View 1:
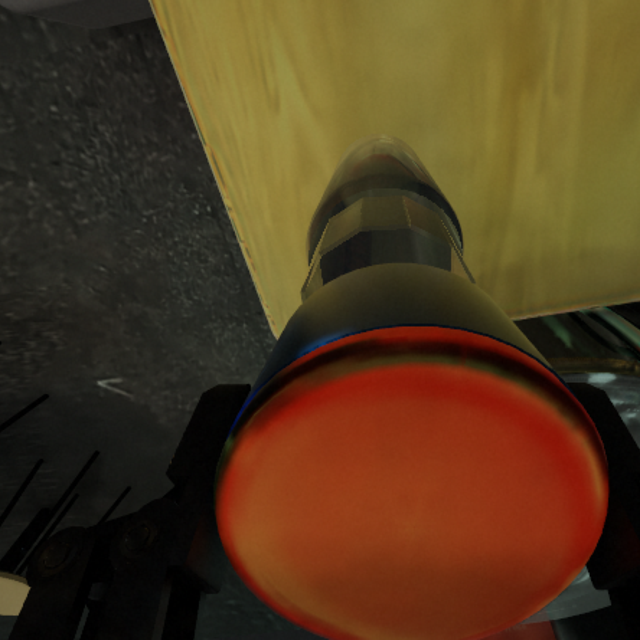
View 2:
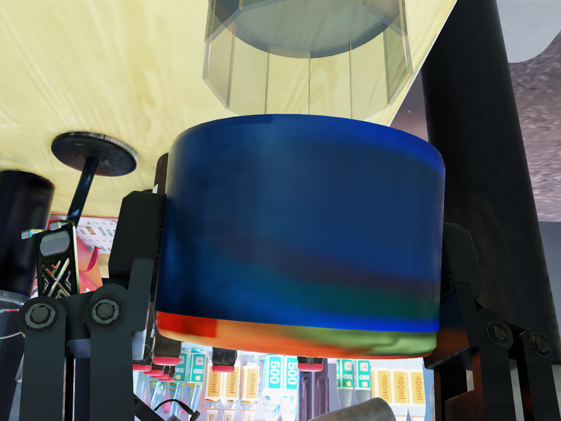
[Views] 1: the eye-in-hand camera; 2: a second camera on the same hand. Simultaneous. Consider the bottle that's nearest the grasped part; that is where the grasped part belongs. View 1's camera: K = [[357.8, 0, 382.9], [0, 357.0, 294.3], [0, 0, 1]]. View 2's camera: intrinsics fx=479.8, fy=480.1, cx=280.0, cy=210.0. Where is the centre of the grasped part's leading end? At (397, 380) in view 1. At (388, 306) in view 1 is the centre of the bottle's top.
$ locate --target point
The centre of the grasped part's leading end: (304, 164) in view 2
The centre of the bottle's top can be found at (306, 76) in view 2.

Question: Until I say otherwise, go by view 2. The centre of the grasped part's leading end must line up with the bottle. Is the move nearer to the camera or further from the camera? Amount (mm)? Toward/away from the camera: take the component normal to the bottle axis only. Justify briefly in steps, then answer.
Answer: View 2: leading end at (304, 164), bottle at (306, 76)
View 1: leading end at (397, 380), bottle at (388, 306)
Let g be the gap along the axis, d the offset away from view 2's camera, and s the offset to the right in view 2
s ≈ 0.0 mm
In view 2 it looks 20.0 mm out along the axis: 0.79 g + 0.62 d = 20.0
In view 1 it looks 19.2 mm out along the axis: 0.53 g - 0.83 d + 0.17 s = 19.2
Solving: g = 29.0 mm, d = -4.6 mm
Final answer: Further, 4.6 mm

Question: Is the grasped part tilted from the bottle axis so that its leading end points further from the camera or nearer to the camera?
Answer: Nearer

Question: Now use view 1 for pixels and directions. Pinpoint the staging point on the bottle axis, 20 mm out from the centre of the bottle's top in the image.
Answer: (391, 345)

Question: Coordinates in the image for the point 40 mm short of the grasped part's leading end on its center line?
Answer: (413, 520)

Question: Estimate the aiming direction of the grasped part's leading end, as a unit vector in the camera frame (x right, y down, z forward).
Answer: [-0.02, -0.30, 0.95]

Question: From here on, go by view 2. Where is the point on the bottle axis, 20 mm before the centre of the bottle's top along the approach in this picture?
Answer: (305, 140)

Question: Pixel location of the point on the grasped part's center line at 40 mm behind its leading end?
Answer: (293, 337)

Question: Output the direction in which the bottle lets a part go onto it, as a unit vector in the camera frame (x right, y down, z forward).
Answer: [0.03, -0.92, 0.38]

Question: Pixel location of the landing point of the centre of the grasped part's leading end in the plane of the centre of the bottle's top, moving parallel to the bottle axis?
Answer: (306, 65)

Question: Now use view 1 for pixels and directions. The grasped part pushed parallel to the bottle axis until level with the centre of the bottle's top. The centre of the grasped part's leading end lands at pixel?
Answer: (392, 318)

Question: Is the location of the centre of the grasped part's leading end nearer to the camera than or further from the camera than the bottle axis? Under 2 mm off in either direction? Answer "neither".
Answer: Further

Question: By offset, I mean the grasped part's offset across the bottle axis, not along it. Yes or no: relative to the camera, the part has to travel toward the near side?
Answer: Yes

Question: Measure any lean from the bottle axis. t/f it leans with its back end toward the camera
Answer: true

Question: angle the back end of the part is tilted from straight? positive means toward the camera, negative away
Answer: +12°
